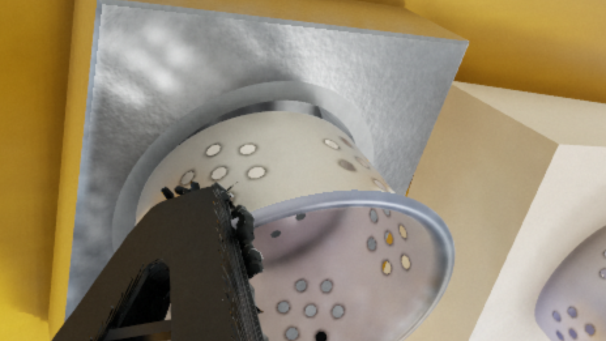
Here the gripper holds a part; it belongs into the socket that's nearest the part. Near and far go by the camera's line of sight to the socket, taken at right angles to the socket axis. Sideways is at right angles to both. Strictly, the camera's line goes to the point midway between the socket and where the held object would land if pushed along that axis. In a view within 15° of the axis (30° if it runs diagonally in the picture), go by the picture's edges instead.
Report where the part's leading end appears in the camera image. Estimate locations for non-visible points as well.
[254, 198]
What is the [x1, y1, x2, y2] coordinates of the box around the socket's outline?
[135, 100, 358, 296]
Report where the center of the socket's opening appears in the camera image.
[257, 206]
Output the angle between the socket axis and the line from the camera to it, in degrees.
47°
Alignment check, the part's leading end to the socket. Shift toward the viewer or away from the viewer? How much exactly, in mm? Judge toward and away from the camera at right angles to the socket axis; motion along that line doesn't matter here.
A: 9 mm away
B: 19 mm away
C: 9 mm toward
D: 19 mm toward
A
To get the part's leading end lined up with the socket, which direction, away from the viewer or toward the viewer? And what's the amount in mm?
Away, 9 mm
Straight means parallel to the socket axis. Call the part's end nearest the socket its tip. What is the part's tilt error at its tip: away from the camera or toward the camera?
The tip is off by 2° toward the camera.
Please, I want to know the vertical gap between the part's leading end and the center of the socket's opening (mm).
5 mm
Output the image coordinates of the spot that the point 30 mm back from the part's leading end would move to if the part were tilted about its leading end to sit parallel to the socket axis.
[307, 283]
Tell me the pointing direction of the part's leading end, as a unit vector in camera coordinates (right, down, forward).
[-0.30, -0.58, 0.76]
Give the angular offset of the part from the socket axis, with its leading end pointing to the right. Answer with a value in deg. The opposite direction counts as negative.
+10
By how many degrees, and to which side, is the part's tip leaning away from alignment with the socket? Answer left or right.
10 degrees, right
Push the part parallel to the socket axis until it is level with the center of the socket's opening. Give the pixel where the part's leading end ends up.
[246, 186]
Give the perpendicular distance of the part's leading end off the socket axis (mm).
9 mm
